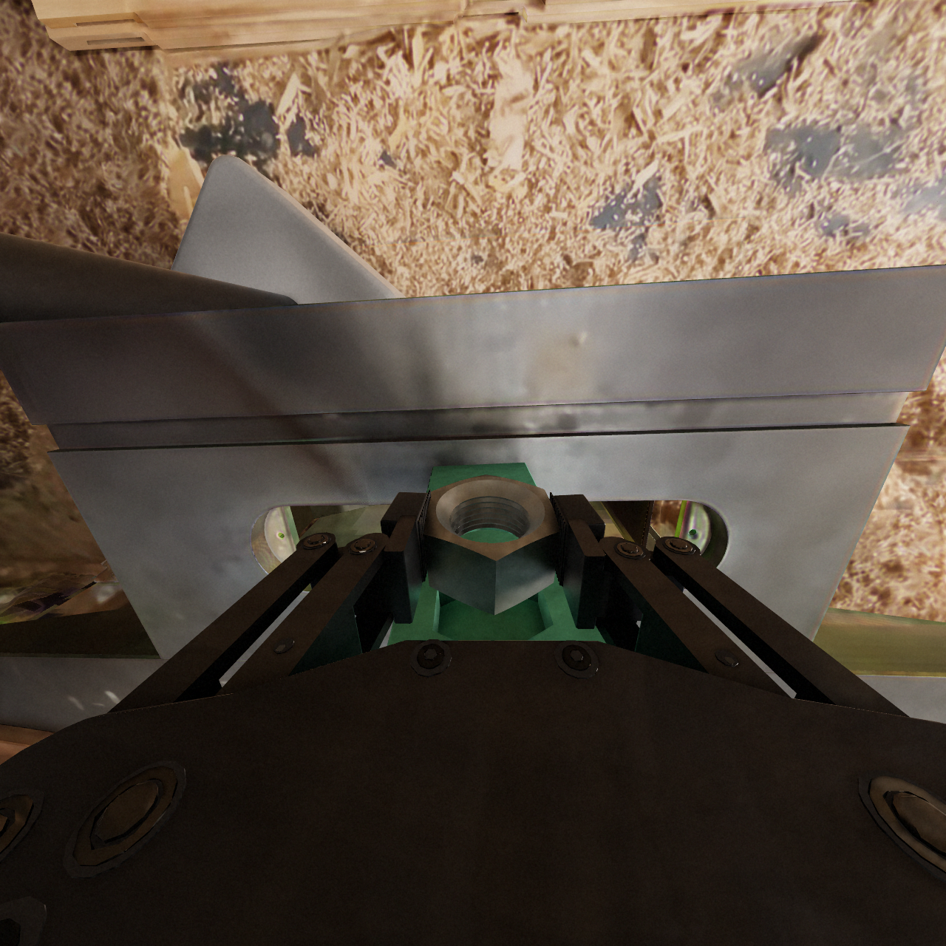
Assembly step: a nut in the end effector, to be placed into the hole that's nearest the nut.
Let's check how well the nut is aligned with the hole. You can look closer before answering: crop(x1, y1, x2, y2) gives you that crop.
crop(250, 340, 690, 780)
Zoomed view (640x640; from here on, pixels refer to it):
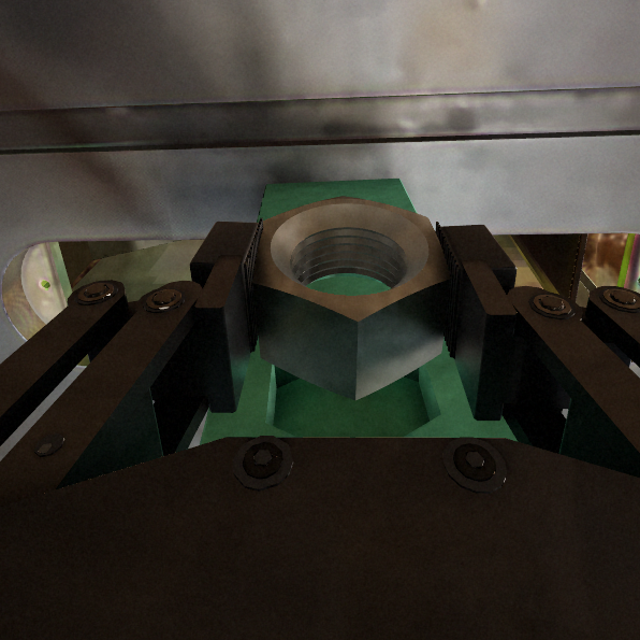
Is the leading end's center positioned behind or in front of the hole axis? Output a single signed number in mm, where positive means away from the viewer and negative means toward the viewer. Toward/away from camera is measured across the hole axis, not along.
-8.8
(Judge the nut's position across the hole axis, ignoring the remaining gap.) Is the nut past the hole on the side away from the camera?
No
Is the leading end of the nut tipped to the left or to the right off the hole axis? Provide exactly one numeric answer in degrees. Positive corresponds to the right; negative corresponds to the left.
-2
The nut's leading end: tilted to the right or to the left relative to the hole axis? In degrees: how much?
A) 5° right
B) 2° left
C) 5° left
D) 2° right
B
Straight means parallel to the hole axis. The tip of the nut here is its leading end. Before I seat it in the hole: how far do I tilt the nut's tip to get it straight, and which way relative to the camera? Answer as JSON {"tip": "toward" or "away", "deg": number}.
{"tip": "toward", "deg": 7}
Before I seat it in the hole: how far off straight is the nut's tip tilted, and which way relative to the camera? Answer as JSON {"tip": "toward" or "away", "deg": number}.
{"tip": "away", "deg": 7}
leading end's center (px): [347, 321]
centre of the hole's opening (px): [349, 381]
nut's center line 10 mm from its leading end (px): [348, 282]
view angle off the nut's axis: 46°
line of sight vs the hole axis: 47°
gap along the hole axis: 23.8 mm
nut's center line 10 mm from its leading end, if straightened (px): [346, 278]
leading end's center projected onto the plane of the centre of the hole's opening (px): [349, 411]
